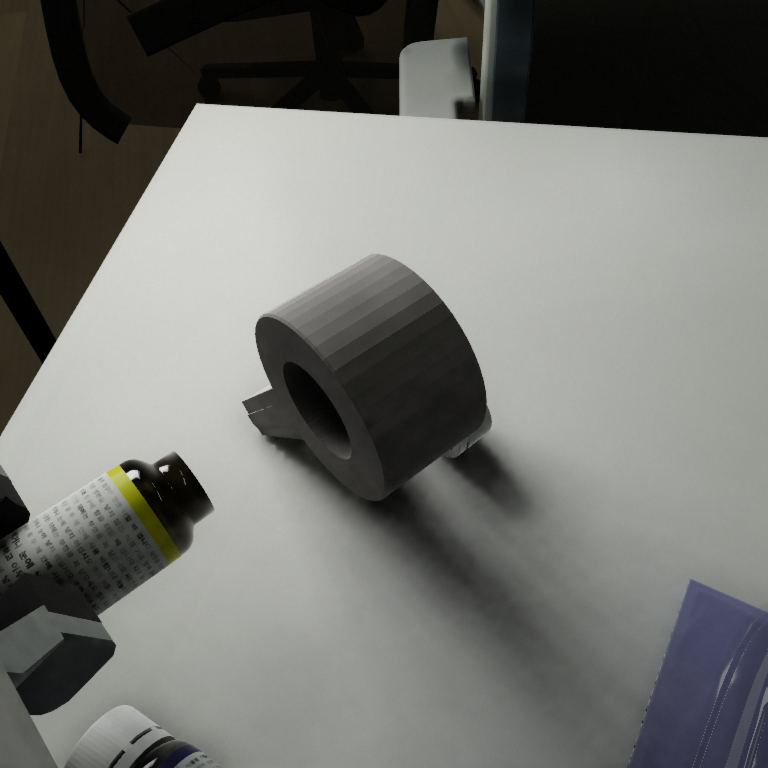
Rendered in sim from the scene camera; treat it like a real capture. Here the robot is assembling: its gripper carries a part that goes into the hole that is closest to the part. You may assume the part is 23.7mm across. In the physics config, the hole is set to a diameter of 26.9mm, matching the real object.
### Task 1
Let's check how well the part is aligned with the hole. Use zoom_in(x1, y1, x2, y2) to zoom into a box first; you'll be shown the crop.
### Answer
zoom_in(0, 280, 410, 690)
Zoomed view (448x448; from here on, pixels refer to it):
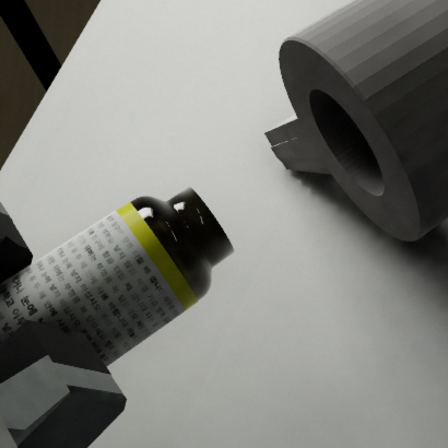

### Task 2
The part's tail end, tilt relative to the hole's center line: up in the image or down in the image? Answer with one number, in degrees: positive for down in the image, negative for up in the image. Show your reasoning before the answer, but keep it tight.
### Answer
Leading end at (211, 219)
30 mm back along its center line: (74, 312)
If it were straight, that would be at (72, 309)
The difference has a component of 2.9 px down in the image
At about 5.35 px/mm, that's 2.9 / 5.35 = 0.5 mm
Its tail end leans asin(0.5 / 30) = 1° that way, so its leading end points up in the image
Final answer: 1
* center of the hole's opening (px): (345, 143)
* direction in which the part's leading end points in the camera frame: [0.76, -0.53, 0.37]
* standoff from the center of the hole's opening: 32.2 mm
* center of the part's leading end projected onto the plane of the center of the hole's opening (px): (341, 135)
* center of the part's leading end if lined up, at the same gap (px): (216, 227)
